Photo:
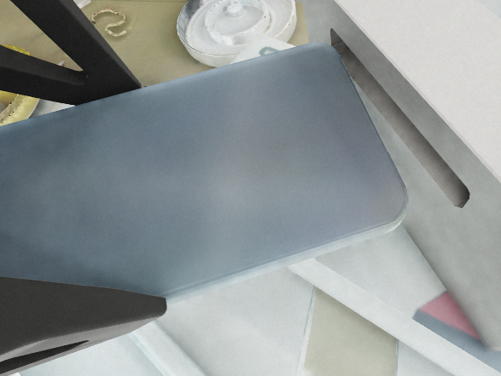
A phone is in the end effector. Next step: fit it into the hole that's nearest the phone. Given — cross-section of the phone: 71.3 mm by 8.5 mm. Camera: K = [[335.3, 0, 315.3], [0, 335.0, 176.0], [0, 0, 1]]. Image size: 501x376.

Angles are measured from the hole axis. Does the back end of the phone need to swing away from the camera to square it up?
No
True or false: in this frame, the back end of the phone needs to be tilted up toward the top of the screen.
False
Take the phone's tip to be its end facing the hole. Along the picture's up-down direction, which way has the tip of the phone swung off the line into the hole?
Downward
